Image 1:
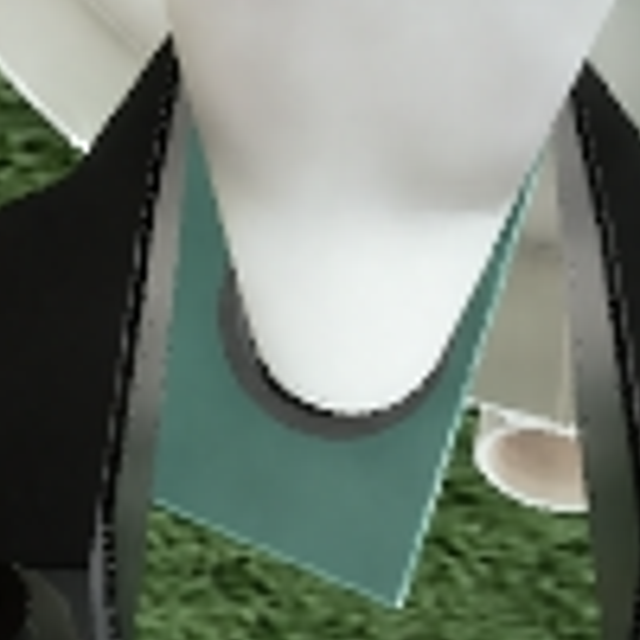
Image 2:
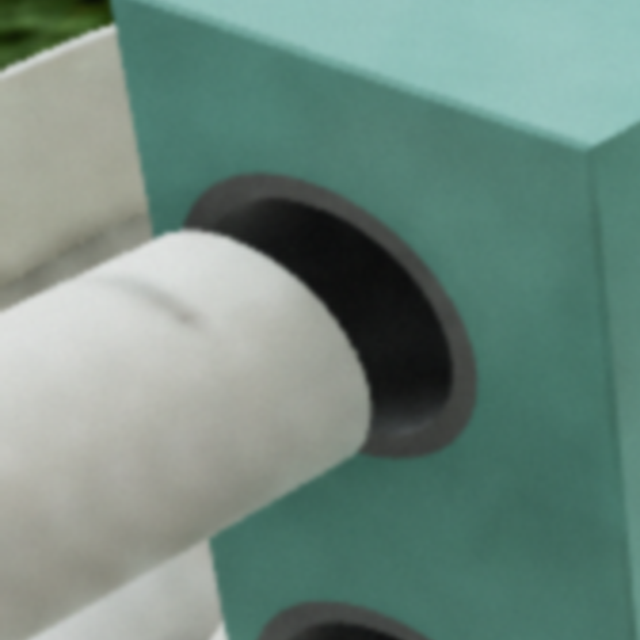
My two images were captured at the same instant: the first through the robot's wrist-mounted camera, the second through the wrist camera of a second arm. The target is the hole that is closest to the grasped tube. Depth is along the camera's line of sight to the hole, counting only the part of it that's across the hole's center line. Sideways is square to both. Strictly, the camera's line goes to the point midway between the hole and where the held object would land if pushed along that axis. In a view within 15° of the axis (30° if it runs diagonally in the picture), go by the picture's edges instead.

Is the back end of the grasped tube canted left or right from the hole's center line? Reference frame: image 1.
Right
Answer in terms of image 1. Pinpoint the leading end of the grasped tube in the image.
[348, 305]
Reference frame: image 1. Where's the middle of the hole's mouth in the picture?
[336, 311]
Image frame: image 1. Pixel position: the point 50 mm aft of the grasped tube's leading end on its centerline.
[353, 249]
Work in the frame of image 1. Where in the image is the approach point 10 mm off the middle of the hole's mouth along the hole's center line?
[333, 302]
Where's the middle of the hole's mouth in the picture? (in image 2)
[329, 319]
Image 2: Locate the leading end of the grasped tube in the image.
[255, 349]
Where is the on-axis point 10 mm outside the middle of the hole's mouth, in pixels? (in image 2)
[259, 358]
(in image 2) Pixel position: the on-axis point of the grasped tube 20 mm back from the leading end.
[96, 432]
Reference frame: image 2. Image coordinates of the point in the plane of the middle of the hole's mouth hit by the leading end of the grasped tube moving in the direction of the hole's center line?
[313, 318]
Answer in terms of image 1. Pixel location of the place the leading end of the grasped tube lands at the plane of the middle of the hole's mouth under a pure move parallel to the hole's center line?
[350, 312]
